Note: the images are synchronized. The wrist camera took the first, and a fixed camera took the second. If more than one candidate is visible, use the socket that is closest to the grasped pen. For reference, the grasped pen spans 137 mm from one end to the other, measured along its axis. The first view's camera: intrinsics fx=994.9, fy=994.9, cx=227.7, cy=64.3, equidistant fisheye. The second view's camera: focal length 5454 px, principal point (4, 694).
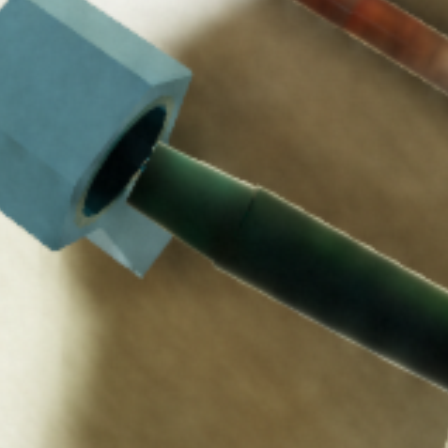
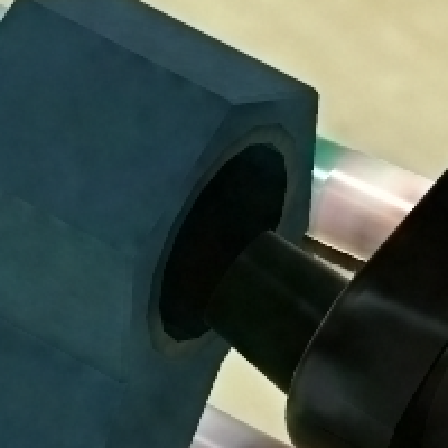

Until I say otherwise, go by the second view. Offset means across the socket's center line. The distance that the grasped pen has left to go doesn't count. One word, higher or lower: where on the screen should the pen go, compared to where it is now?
higher
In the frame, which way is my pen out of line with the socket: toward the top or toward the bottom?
bottom
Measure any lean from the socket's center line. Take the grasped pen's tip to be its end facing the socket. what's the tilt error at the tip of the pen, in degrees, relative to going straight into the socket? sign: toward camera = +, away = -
+11°
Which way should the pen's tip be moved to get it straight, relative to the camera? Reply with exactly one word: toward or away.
away
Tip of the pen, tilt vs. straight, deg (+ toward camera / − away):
11°
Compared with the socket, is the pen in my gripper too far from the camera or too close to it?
It's too far from the camera.
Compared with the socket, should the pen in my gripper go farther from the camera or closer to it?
It should go closer to the camera.
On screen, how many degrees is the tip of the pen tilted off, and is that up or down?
9°, up
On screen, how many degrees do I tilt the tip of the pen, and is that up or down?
9°, down
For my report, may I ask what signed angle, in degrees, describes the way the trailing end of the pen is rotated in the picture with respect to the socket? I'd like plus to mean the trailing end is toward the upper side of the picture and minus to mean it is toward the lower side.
-9°
